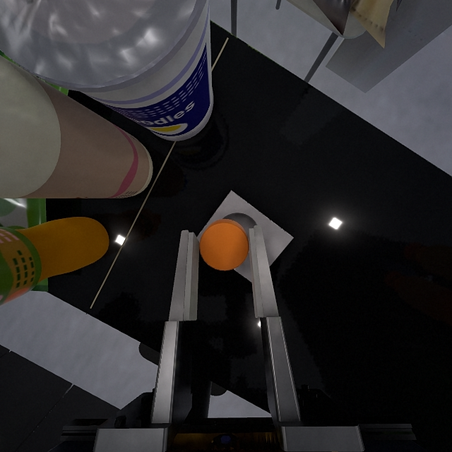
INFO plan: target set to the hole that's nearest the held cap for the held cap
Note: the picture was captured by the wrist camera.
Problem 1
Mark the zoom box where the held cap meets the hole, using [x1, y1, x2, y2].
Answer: [170, 180, 270, 280]
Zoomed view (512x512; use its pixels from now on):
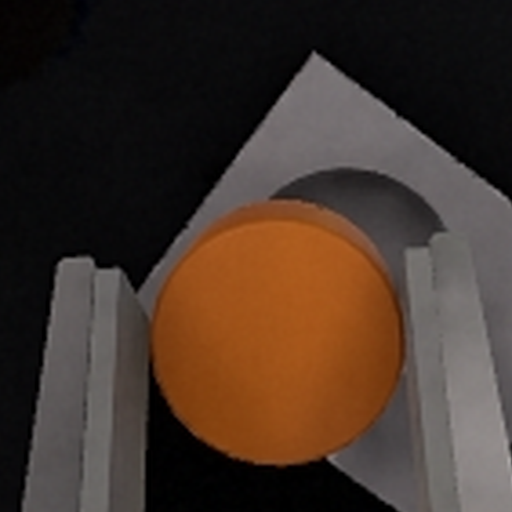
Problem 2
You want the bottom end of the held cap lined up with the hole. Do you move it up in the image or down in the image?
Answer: Up
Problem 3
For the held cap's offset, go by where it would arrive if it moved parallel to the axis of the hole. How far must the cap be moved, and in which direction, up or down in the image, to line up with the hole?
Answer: 1.0 mm up
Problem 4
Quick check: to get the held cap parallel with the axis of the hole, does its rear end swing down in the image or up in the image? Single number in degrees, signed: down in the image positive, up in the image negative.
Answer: 0
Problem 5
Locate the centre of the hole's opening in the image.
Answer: x=345, y=280
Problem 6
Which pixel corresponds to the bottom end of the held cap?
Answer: x=282, y=312
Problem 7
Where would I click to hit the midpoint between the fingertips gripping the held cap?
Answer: x=267, y=284
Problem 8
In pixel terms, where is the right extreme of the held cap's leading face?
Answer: x=397, y=313
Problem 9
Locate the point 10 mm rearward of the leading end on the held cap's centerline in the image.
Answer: x=279, y=330
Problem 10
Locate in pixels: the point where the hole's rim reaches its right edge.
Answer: x=458, y=281
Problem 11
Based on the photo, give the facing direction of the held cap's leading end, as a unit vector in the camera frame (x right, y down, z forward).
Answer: [0.04, -0.15, 0.99]
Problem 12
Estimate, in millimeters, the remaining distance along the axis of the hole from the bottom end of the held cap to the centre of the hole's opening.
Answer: Hard to tell from nearly end-on: about 8 to 25 mm. A side view would settle it.
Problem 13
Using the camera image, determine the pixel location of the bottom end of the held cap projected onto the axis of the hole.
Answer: x=348, y=306
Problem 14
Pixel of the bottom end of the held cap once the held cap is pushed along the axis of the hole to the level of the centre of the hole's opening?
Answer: x=287, y=286
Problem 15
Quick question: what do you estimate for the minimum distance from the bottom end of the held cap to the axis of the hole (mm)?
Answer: 9.3
